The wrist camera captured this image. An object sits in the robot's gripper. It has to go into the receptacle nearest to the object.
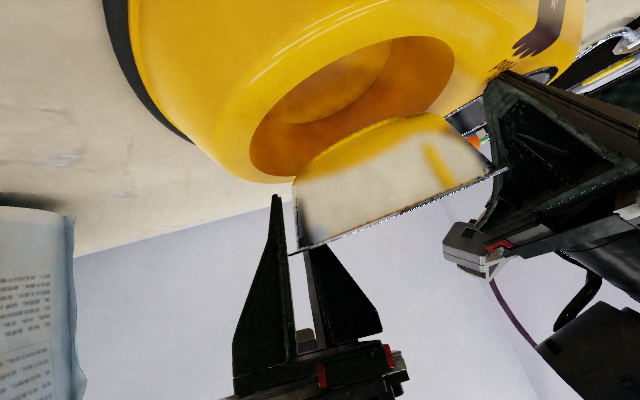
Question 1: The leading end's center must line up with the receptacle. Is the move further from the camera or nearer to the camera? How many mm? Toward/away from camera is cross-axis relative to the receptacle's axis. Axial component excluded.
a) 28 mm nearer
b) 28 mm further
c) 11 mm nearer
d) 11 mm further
c
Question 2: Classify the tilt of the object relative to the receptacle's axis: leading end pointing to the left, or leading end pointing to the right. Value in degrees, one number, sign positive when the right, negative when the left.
0
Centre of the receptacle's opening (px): (347, 132)
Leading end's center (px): (359, 157)
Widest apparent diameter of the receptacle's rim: 229 px
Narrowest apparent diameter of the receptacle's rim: 96 px
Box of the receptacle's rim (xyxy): [249, 35, 454, 176]
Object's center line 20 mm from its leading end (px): (371, 184)
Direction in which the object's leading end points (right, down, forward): [-0.37, -0.91, 0.16]
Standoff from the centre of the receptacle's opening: 16 mm
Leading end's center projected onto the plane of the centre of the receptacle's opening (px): (350, 137)
